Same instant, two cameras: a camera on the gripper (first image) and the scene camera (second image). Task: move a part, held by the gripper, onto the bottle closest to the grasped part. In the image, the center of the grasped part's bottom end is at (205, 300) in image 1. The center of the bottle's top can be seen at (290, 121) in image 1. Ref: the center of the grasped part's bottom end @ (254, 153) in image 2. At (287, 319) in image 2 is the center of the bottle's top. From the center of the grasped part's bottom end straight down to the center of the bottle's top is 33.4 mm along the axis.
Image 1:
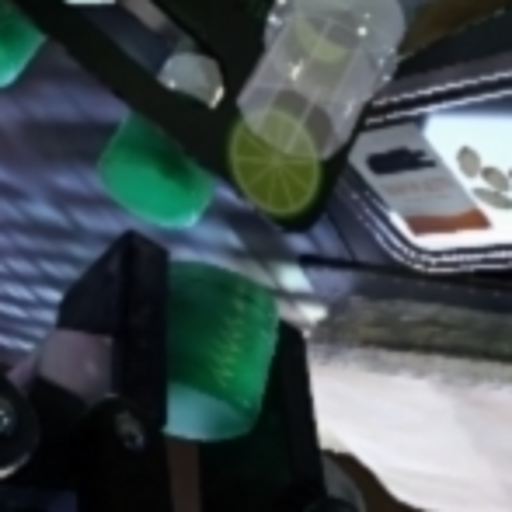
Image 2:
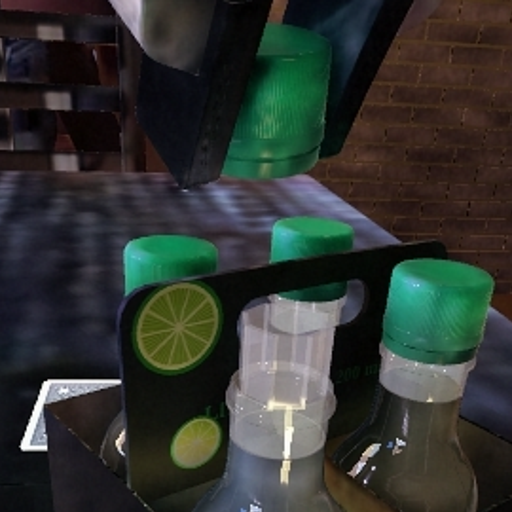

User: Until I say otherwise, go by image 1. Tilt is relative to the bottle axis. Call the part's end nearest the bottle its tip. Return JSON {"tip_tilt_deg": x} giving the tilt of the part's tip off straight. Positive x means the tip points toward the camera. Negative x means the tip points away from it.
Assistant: {"tip_tilt_deg": -7}
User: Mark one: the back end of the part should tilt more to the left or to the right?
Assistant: left
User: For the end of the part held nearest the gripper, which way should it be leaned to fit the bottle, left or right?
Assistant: left
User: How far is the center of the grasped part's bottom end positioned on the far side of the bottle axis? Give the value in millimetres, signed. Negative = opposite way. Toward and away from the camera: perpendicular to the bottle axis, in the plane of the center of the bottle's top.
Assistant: 9.8
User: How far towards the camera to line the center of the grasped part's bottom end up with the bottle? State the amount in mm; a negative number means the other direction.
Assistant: 9.8
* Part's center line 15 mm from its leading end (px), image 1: (184, 379)
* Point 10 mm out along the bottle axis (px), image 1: (268, 164)
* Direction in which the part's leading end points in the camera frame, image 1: [0.20, -0.78, 0.59]
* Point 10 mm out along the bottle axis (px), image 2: (291, 275)
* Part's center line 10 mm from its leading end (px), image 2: (257, 100)
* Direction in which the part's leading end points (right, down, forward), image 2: [-0.04, 0.73, 0.68]
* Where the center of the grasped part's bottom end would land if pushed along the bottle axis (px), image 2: (246, 310)
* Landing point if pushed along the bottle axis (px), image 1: (282, 150)
